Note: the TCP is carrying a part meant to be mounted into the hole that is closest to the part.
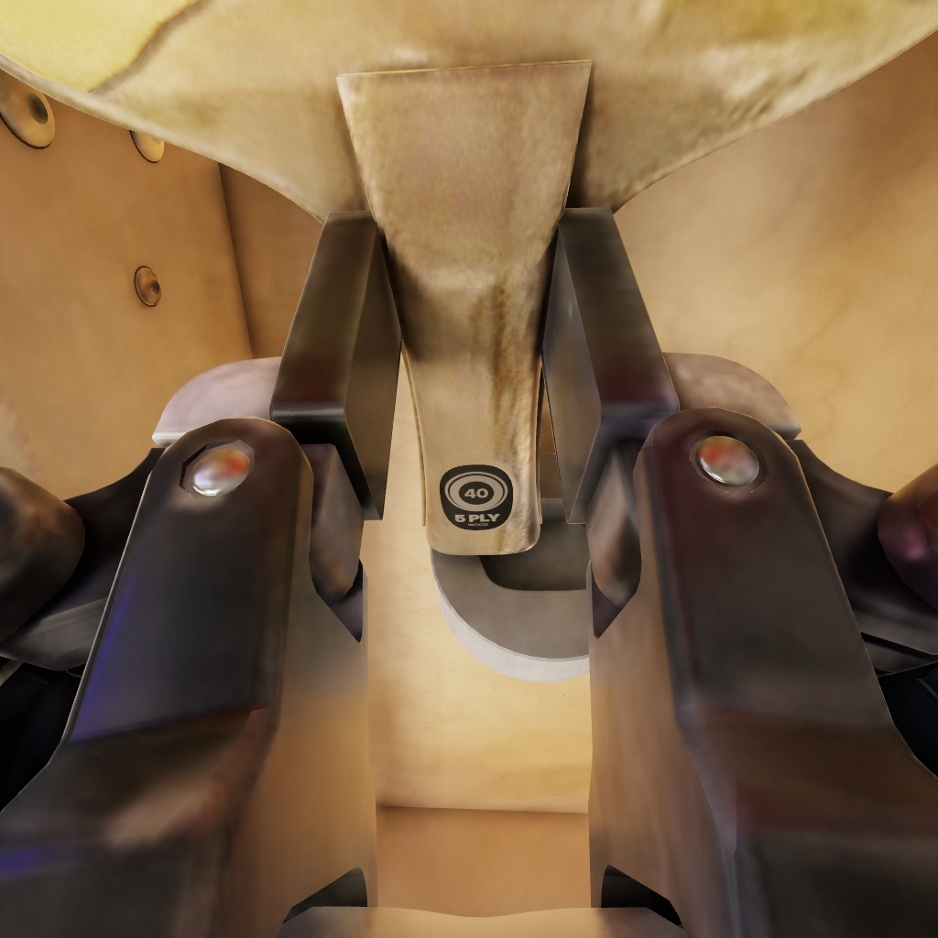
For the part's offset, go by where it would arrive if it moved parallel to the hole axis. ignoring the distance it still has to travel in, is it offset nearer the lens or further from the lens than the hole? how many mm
further from the lens, 4.0 mm
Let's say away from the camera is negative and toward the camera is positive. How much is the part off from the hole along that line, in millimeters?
-4.0 mm
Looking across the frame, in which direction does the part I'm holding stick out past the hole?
To the left.
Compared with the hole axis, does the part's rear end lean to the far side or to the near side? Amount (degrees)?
0.8 deg to the far side
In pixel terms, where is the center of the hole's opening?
x=544, y=541
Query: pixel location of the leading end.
x=481, y=518
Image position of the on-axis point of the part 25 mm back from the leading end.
x=481, y=465
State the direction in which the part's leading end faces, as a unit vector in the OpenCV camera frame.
[0.02, 0.60, 0.80]
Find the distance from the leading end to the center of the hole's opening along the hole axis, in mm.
1.6
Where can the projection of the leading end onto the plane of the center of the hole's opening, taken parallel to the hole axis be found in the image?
x=481, y=521
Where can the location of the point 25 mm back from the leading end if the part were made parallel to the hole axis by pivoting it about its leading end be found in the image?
x=481, y=466
